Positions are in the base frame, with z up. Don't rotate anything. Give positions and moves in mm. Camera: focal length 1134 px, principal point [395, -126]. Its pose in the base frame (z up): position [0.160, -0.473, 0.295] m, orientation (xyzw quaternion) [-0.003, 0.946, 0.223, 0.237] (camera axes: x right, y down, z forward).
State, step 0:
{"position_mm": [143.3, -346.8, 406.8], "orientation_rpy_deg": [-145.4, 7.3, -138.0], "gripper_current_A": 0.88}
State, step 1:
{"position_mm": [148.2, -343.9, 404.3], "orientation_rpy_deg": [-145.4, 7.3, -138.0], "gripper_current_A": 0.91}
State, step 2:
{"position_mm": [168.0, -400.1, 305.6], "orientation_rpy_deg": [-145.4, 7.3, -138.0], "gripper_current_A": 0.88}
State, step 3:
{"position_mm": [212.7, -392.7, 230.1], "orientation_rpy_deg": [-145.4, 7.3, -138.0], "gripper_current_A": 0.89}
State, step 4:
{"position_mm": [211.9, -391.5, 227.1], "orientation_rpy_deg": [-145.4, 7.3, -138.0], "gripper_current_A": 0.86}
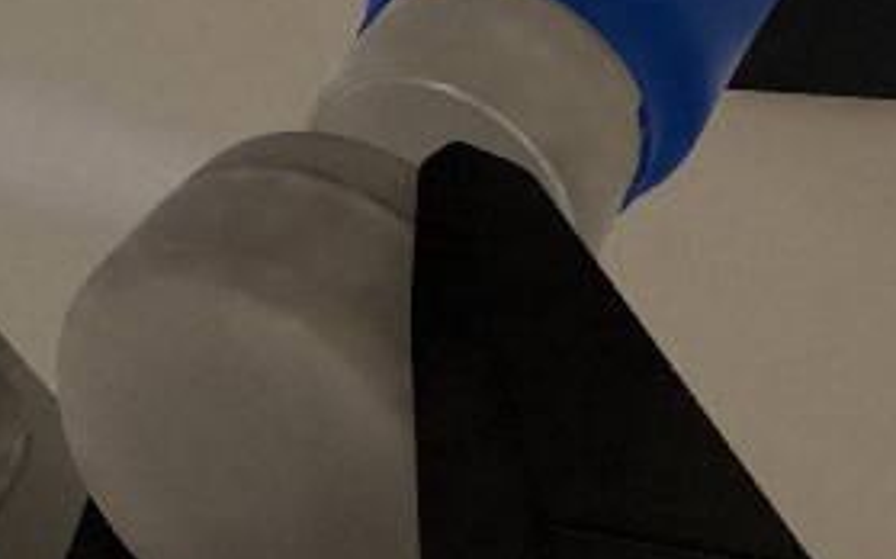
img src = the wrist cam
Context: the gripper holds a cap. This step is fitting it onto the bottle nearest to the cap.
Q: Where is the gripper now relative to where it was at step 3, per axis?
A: [-0.8, 1.2, -3.0]
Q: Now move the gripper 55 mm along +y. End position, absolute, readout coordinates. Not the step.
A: [211.9, -336.5, 227.1]
